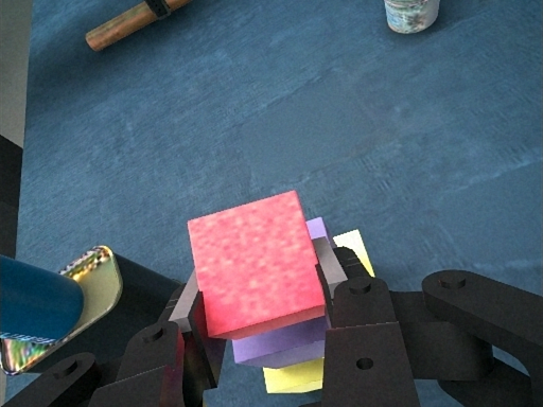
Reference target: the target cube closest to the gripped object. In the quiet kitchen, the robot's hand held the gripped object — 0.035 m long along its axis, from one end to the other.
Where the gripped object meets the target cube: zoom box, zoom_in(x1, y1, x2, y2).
zoom_in(130, 137, 400, 407)
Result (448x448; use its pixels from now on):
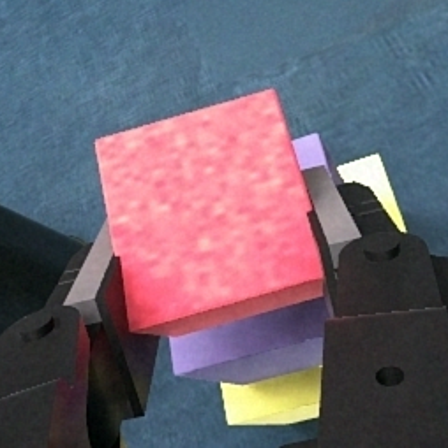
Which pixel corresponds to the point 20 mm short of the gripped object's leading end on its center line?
[218, 220]
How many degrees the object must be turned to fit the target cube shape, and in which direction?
2° clockwise
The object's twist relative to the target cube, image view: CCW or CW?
CCW
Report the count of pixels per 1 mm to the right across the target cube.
3.8
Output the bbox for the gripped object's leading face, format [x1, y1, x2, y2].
[143, 146, 330, 337]
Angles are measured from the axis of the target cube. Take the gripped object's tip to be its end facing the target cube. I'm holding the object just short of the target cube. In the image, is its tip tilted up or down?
Up
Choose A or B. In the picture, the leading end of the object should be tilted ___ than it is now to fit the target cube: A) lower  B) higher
A
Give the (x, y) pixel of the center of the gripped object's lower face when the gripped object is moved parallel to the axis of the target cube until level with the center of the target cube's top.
[254, 254]
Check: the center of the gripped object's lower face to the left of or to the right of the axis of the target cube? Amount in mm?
Right, 1 mm
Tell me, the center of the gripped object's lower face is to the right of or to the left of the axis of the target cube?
Right
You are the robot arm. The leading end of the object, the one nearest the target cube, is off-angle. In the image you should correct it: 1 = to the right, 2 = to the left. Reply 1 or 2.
1
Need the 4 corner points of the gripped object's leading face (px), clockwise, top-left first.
[143, 186], [284, 146], [330, 294], [174, 337]
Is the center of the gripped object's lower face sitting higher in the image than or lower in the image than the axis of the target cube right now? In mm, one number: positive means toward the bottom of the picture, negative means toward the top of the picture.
+2
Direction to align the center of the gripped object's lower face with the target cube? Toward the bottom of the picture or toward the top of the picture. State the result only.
Up
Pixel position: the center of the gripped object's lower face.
[232, 237]
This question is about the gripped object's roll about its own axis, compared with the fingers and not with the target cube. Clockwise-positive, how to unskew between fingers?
+3°
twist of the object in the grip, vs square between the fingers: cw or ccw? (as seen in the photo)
ccw
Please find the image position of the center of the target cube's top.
[249, 247]
